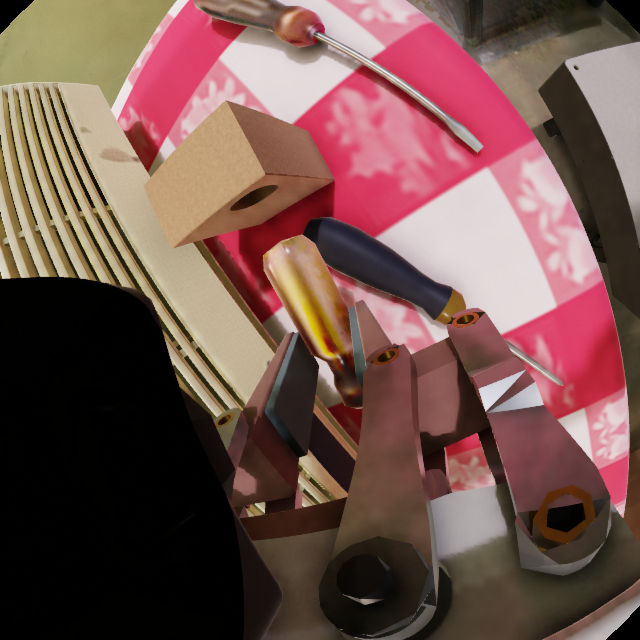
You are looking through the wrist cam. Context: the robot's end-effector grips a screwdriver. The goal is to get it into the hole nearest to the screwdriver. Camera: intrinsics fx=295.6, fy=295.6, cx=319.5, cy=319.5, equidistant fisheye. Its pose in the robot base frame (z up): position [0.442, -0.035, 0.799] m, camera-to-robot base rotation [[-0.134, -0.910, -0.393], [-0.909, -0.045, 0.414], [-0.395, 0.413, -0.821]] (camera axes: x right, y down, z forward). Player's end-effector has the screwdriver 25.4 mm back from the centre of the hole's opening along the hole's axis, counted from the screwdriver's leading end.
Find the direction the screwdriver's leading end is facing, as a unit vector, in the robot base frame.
[0.93, 0.38, 0.00]

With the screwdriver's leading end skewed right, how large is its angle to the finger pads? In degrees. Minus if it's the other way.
-1

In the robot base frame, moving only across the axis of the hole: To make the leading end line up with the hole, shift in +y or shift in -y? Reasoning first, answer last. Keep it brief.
Move right ≈ -1.6 mm, along [0.30, -0.79, -0.54]
Move away from the camera ≈ 12.8 mm, along [-0.19, 0.51, -0.84]
y: -1.6 × -0.79 + 12.8 × 0.51 = 7.8 mm
Answer: +y

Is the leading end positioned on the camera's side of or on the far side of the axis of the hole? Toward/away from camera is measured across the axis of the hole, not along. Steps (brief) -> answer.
Leading end at (280, 241), hole at (254, 197)
Gap along the axis ≈ 25.4 mm
Pushed straight in, it lands at (254, 189)
Its miss has a component of 7.1 px towards the camera
Scale that way ≈ 0.55 px/mm
Offset = 7.1 / 0.55 = 12.9 mm
Answer: camera's side

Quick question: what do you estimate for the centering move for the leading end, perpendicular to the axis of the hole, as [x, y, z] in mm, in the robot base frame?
[-3.0, 7.8, -9.9]

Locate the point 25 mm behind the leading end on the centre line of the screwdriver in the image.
(308, 292)

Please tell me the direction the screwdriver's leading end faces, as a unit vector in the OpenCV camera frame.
[-0.47, -0.86, -0.20]

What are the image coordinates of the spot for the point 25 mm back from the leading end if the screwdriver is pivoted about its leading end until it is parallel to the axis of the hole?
(307, 292)
